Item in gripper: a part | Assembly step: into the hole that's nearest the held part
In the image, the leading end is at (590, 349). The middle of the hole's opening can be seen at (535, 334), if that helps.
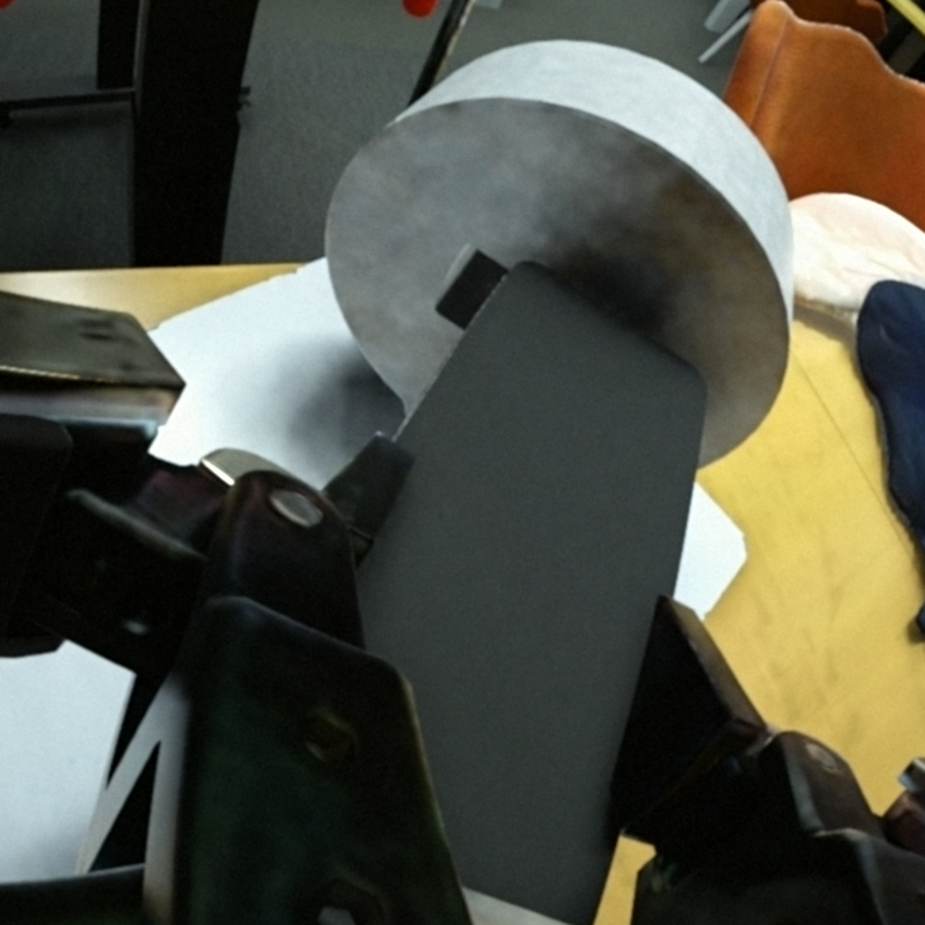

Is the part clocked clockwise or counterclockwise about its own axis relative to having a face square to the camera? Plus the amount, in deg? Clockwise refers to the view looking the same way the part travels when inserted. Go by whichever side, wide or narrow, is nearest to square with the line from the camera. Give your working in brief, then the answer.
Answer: Across its leading end, its midline runs from (506, 293) to (670, 401)
Square to the camera, that would run from (497, 312) to (683, 384)
So it's rolled about 15° clockwise
So: Clockwise, 15 deg

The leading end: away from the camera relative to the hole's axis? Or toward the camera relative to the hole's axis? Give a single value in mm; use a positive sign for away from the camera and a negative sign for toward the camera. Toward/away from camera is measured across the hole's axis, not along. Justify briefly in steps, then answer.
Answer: Leading end at (590, 349), hole at (535, 334)
Gap along the axis ≈ 9.2 mm
Pushed straight in, it lands at (600, 323)
Its miss has a component of 36.9 px toward the camera
Scale that way ≈ 2.84 px/mm
Offset = 36.9 / 2.84 = 13.0 mm
So: -13.0

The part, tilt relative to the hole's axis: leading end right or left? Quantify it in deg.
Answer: 0 deg

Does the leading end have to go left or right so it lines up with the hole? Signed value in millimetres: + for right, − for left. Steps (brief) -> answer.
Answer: Leading end at (590, 349), hole at (535, 334)
Gap along the axis ≈ 9.2 mm
Pushed straight in, it lands at (600, 323)
Its miss has a component of 54.9 px right
Scale that way ≈ 4.02 px/mm
Offset = 54.9 / 4.02 = 13.7 mm
So: -13.7

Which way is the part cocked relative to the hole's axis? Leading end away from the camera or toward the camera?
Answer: Away

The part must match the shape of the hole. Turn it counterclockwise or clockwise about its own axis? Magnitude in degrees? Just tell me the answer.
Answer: Counterclockwise, 1 deg

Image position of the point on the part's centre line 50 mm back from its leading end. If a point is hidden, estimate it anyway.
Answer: (524, 513)

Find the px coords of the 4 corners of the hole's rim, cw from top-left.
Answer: (465, 241), (652, 360), (596, 413), (428, 308)

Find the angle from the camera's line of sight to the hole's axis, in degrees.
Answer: 47 deg
